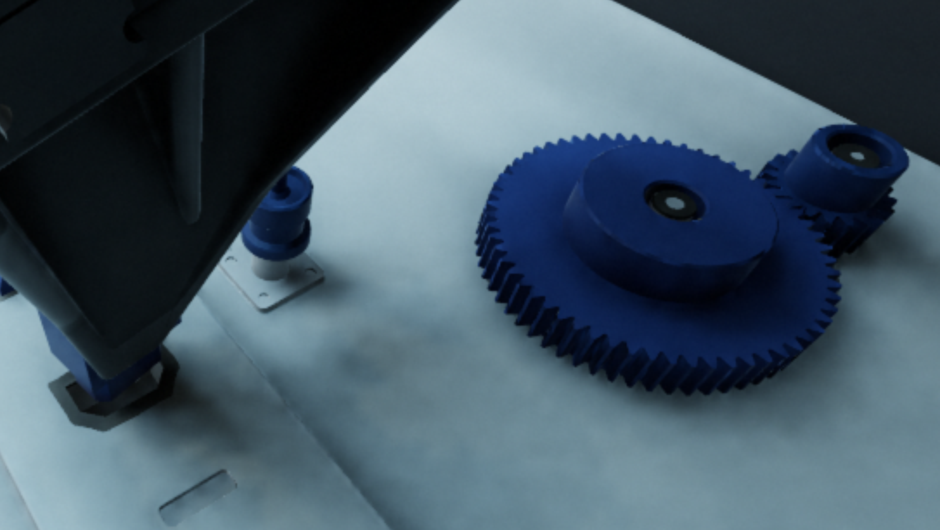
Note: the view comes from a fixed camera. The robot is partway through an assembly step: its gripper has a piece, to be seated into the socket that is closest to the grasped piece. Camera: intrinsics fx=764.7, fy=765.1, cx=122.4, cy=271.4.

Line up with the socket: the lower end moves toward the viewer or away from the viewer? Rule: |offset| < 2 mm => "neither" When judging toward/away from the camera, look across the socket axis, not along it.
neither
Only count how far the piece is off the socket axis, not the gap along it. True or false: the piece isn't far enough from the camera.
False
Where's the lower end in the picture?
(122, 367)
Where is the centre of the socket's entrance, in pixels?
(118, 383)
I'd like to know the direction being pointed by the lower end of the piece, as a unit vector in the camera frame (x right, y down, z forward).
[0.11, 0.62, 0.78]
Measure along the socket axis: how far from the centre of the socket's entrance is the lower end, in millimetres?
3 mm
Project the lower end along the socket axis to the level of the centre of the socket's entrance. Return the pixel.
(124, 375)
